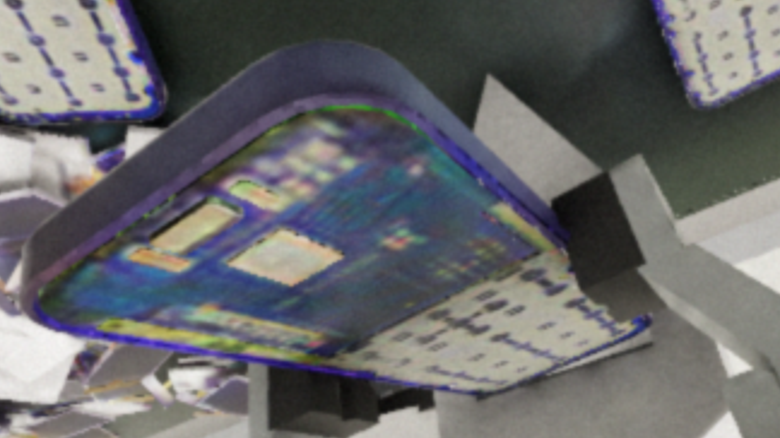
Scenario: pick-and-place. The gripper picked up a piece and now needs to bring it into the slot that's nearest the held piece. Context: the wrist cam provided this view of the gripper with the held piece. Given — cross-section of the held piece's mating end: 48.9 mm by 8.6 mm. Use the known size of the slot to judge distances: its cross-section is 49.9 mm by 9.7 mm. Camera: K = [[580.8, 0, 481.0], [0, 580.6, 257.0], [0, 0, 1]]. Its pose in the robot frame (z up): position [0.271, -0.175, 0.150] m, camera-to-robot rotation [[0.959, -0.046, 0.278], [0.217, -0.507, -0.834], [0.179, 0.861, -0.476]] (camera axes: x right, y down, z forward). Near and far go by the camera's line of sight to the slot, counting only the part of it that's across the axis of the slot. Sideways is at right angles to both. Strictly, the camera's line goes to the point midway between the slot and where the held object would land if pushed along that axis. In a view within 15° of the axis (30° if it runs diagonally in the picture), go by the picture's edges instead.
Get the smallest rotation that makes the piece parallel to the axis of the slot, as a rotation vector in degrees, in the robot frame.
[-3, -3, 0]
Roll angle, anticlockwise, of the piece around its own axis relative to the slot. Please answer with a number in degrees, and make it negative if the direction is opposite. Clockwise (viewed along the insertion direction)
5
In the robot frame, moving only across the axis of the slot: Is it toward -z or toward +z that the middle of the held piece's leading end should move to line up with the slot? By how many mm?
0.3 mm +z
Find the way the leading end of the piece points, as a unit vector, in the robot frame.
[0.67, -0.74, -0.08]
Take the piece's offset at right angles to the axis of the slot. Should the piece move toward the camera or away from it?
away
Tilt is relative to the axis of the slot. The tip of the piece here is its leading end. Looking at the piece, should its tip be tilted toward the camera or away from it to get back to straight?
toward
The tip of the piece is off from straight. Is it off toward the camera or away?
away
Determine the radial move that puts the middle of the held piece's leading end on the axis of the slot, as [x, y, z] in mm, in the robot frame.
[-2.9, -2.6, 0.3]
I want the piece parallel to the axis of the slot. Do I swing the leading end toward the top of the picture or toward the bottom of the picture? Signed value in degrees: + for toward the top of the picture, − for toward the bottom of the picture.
-3
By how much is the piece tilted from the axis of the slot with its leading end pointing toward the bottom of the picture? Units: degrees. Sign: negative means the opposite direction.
-3
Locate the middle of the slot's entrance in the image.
[555, 357]
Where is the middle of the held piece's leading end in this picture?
[566, 350]
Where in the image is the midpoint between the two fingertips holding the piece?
[442, 269]
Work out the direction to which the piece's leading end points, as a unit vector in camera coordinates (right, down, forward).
[0.46, 0.28, 0.84]
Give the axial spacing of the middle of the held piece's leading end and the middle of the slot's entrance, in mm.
1.8
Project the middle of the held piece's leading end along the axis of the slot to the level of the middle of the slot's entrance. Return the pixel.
[568, 351]
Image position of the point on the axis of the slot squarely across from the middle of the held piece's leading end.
[552, 356]
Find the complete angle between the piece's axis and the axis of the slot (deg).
5
